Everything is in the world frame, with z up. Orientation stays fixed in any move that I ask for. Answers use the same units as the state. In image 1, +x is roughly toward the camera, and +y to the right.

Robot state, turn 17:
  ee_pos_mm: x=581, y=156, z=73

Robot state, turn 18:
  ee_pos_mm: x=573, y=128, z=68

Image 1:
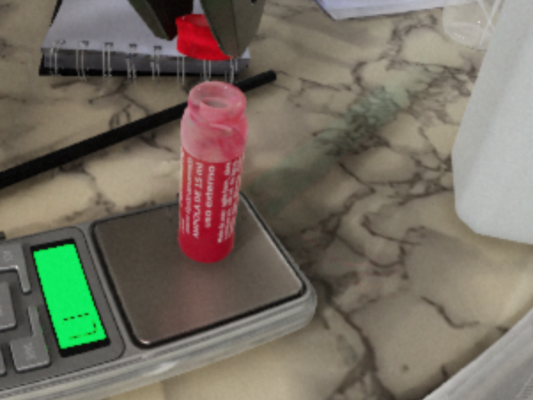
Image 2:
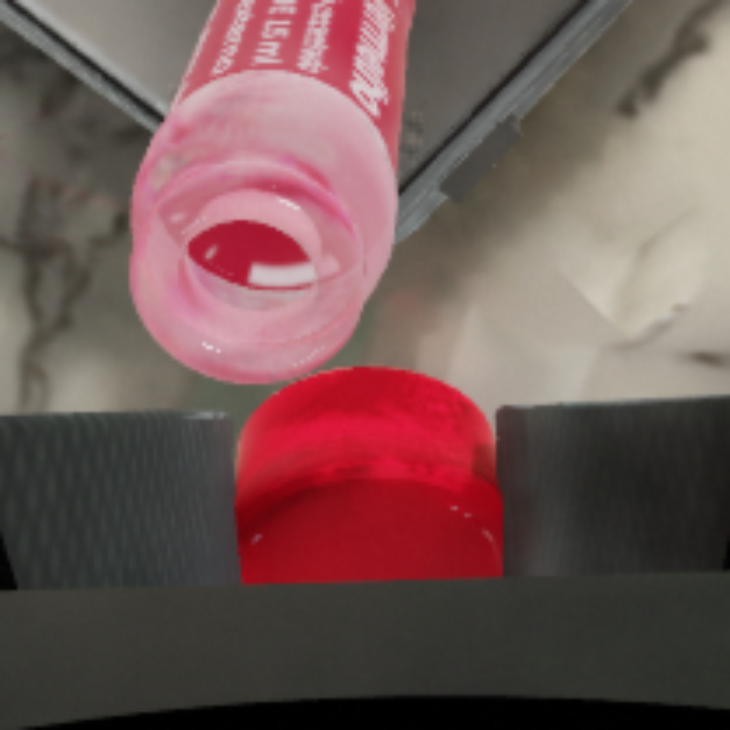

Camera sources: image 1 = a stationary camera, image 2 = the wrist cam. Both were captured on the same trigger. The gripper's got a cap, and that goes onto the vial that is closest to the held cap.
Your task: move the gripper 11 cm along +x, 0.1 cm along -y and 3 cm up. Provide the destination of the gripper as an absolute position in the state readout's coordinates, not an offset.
x=683, y=127, z=98

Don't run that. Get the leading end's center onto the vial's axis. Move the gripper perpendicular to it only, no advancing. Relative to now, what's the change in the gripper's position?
x=9, y=6, z=0

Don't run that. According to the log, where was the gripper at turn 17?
x=581, y=156, z=73
